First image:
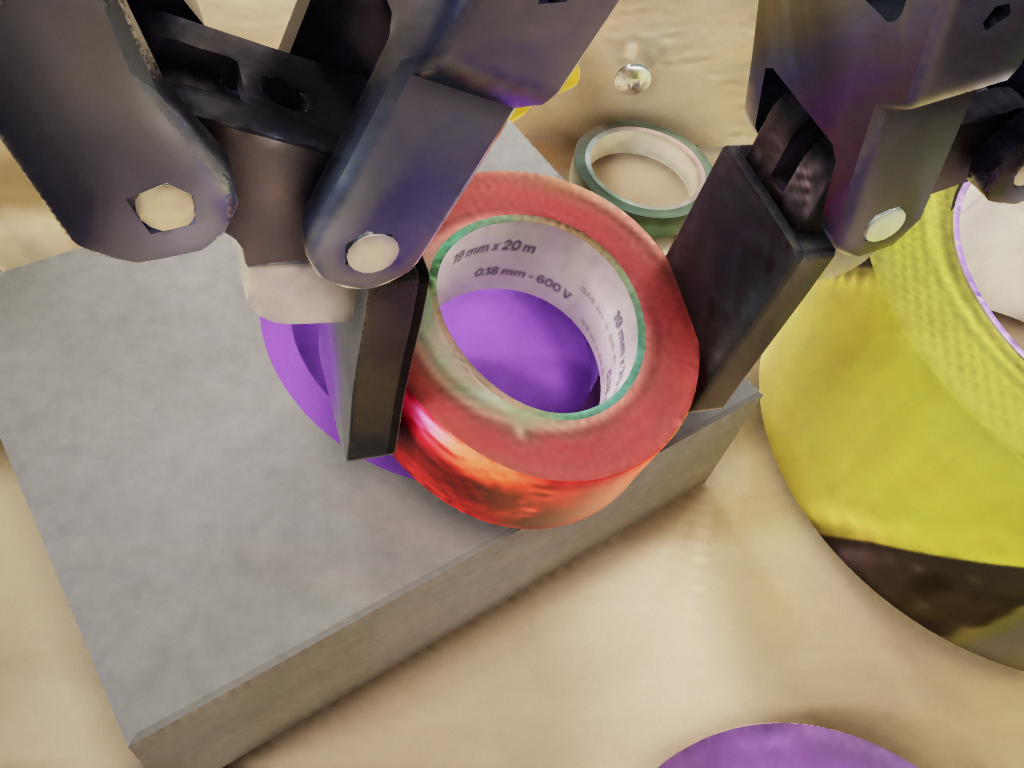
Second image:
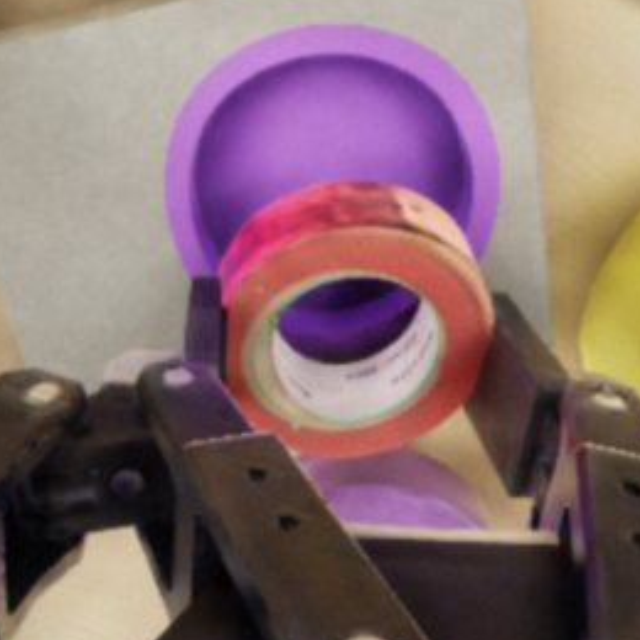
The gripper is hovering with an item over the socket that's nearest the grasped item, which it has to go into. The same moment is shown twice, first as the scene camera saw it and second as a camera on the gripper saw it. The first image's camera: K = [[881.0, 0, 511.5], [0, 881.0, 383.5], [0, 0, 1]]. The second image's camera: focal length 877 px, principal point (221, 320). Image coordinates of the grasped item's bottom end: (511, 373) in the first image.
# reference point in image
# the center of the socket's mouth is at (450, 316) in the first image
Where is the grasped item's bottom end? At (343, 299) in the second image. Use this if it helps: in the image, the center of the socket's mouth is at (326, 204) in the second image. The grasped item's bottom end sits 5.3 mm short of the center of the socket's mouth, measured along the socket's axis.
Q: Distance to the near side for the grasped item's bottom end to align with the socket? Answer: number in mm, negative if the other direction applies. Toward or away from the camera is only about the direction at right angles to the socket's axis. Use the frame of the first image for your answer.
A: -14
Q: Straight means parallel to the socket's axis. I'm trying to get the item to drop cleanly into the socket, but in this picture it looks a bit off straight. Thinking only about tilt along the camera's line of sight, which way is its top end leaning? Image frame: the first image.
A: Toward the camera
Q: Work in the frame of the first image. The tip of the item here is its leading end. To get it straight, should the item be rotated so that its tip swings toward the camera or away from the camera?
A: Toward the camera
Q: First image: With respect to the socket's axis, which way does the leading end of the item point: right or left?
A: Left
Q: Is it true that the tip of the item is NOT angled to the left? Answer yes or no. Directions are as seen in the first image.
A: no
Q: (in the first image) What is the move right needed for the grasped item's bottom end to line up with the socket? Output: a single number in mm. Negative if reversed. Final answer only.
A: -12
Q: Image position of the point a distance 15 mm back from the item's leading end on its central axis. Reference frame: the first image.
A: (537, 325)
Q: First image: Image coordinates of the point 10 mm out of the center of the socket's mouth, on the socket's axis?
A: (455, 277)
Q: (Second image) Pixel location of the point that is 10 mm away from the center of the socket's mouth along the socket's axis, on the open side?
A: (328, 222)
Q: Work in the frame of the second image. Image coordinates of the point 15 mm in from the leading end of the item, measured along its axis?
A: (351, 346)
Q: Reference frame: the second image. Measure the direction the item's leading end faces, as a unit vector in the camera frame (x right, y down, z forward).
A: [0.00, -0.58, 0.81]
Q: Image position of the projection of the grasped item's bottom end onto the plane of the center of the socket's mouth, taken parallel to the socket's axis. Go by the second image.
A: (341, 288)
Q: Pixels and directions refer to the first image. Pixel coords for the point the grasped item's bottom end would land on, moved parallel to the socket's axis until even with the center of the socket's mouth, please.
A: (506, 392)
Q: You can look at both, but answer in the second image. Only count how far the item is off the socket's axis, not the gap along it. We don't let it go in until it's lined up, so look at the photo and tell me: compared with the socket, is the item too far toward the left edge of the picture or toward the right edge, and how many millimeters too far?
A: Toward the right edge, 1 mm
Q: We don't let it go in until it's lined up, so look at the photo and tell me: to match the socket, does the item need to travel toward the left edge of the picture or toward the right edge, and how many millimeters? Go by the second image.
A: Toward the left edge, 1 mm
